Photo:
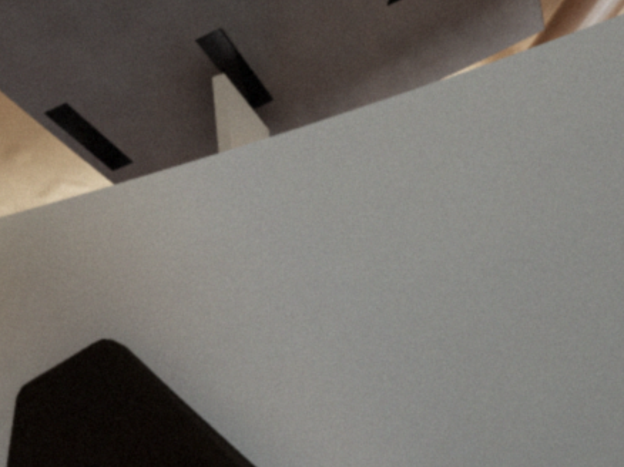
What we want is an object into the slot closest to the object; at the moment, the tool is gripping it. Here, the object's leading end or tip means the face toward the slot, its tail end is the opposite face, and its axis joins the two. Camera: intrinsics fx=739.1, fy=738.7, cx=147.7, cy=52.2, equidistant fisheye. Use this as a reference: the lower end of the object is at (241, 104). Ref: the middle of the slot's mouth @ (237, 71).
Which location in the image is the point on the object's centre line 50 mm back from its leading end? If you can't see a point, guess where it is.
(267, 334)
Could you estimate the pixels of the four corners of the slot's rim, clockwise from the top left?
(194, 40), (220, 27), (274, 100), (251, 110)
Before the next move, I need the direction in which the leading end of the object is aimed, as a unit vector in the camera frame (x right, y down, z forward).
[-0.03, -0.78, 0.62]
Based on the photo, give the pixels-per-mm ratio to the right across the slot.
4.9
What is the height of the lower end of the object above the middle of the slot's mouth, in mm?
1.7 mm
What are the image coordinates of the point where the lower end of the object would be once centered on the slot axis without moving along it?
(238, 78)
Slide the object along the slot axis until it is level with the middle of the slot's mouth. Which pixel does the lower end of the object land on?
(240, 98)
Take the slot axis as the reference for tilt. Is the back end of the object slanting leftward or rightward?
It slants leftward.
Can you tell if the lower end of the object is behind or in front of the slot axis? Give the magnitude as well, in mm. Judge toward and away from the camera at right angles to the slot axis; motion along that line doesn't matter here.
behind, 8.6 mm
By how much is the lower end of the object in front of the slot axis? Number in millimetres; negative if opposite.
-8.6
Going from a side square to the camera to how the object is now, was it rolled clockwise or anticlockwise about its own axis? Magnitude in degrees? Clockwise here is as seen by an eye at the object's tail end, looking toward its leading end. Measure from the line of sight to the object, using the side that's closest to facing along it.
anticlockwise, 19°
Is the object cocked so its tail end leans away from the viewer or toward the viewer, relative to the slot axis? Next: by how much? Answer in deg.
away, 3°
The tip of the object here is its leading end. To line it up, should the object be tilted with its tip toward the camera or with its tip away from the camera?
Tilt it 3° with its tip away from the camera.
